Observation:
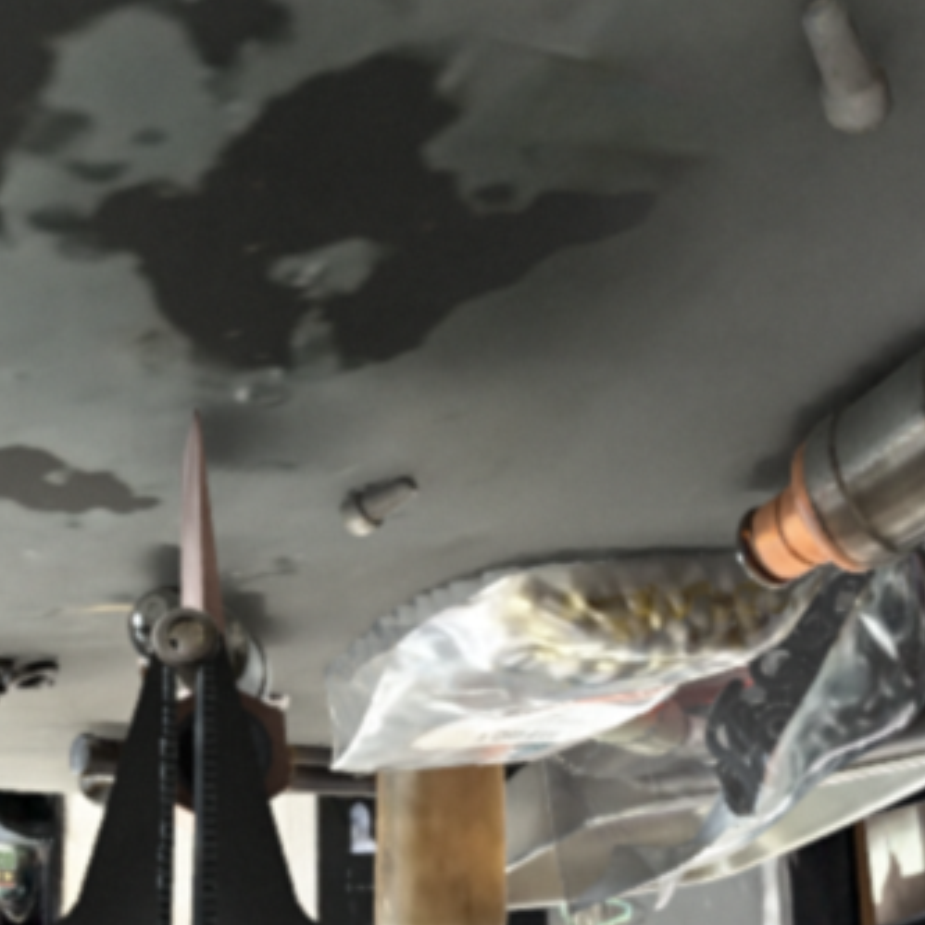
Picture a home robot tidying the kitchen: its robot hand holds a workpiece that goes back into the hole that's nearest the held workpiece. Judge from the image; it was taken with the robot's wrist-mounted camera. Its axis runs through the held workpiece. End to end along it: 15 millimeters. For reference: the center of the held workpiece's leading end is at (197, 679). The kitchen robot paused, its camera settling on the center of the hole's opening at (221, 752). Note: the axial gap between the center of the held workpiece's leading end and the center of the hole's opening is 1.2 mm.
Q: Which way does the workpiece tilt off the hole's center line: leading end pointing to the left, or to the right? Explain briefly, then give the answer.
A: Leading end at (197, 679)
10 mm back along its center line: (189, 650)
If it were straight, that would be at (210, 657)
The difference has a component of 20.6 px to the left
At about 10.11 px/mm, that's 20.6 / 10.11 = 2.0 mm
Its back end leans asin(2.0 / 10) = 12° that way, so its leading end points to the right
So: Right
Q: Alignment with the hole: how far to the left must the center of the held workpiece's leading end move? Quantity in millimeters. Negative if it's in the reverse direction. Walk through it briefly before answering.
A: Leading end at (197, 679), hole at (221, 752)
Gap along the axis ≈ 1.2 mm
Pushed straight in, it lands at (196, 681)
Its miss has a component of 24.0 px to the left
Scale that way ≈ 9.14 px/mm
Offset = 24.0 / 9.14 = 2.6 mm
So: -2.6
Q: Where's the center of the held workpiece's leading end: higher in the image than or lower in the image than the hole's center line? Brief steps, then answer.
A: Leading end at (197, 679), hole at (221, 752)
Gap along the axis ≈ 1.2 mm
Pushed straight in, it lands at (196, 681)
Its miss has a component of 70.8 px toward the top of the picture
Scale that way ≈ 8.94 px/mm
Offset = 70.8 / 8.94 = 7.9 mm
So: Higher
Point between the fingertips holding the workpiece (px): (188, 608)
